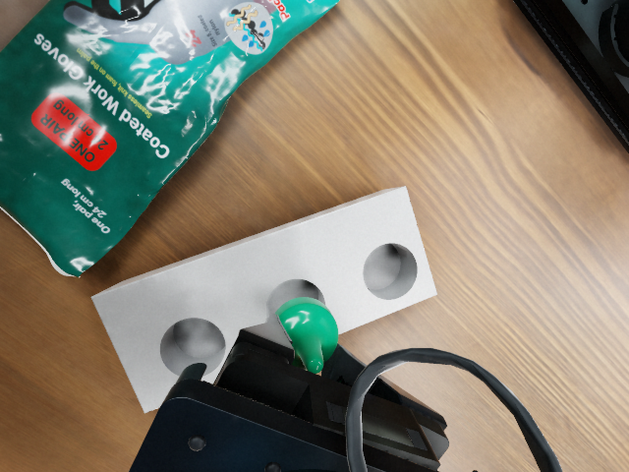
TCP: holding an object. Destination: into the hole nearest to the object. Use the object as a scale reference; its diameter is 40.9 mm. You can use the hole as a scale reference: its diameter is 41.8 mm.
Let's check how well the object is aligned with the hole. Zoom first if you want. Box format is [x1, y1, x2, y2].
[210, 190, 370, 350]
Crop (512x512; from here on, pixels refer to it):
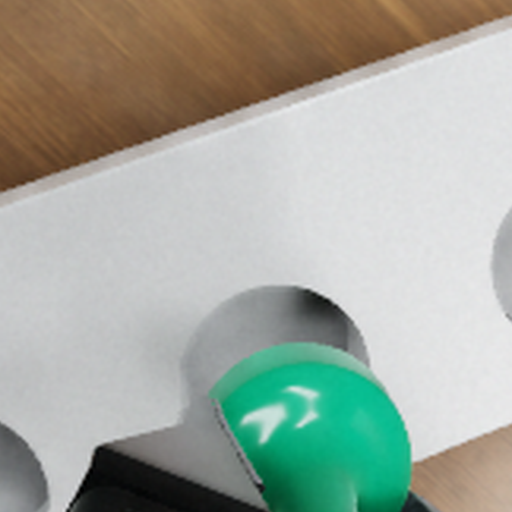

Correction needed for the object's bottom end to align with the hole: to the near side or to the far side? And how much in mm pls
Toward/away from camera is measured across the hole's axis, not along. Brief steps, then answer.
Leading end at [296, 445], hole at [275, 378]
Gap along the axis ≈ 22.6 mm
Pushed straight in, it lands at [284, 404]
Its miss has a component of 27.0 px to the far side
Scale that way ≈ 4.41 px/mm
Offset = 27.0 / 4.41 = 6.1 mm
Answer: near side, 6.1 mm

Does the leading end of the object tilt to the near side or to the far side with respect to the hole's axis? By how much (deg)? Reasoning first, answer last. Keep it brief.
If it were straight, the object would be seen about 23° from end-on
It's seen about 22° from end-on
Its back end leans 23 - 22 = 1° to the near side, so its leading end points to the far side
Answer: far side, 1 degree
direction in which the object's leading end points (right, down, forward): [-0.16, -0.06, 0.98]
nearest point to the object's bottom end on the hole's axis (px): [287, 416]
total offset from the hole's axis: 6.1 mm
